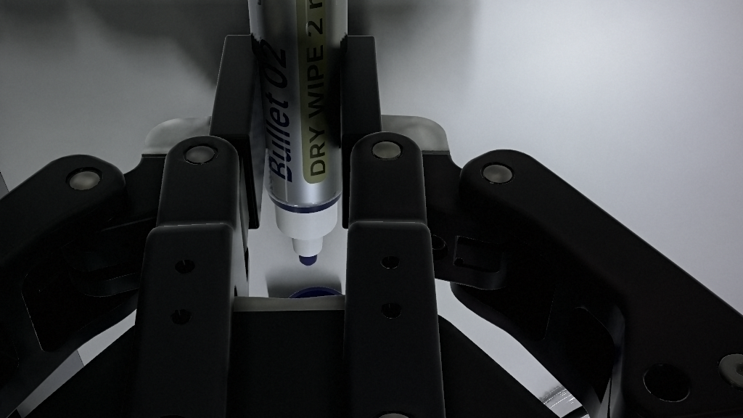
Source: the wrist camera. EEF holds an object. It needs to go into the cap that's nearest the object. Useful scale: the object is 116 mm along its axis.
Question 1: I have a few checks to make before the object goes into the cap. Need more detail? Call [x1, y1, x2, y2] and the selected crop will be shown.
[240, 180, 450, 390]
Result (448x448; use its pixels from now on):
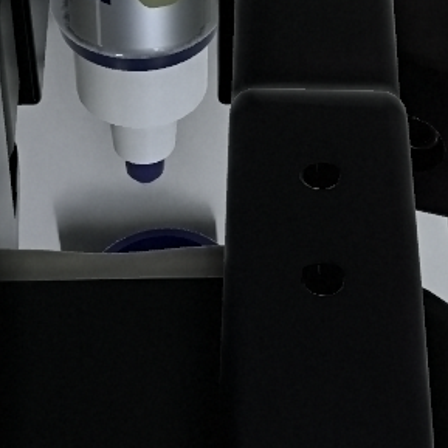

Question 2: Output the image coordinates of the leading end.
[145, 186]

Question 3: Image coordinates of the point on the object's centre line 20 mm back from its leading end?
[140, 56]

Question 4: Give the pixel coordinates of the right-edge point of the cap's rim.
[222, 272]

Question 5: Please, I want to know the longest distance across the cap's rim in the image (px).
127 px

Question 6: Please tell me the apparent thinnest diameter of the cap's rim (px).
93 px

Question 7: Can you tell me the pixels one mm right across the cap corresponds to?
8.2

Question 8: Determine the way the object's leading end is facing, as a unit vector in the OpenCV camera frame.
[-0.02, 0.75, 0.66]

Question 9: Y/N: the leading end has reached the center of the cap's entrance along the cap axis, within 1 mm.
no

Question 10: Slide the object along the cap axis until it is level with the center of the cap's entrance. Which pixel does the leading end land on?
[159, 284]

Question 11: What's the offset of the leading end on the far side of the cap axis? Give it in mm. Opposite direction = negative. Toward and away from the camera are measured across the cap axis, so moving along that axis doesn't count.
-0.4

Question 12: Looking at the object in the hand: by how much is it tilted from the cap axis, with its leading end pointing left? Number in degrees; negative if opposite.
+4

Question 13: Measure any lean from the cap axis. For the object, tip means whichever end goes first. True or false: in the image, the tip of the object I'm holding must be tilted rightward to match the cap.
True

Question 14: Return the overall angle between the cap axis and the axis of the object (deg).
4°

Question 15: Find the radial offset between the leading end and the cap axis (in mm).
0.4 mm
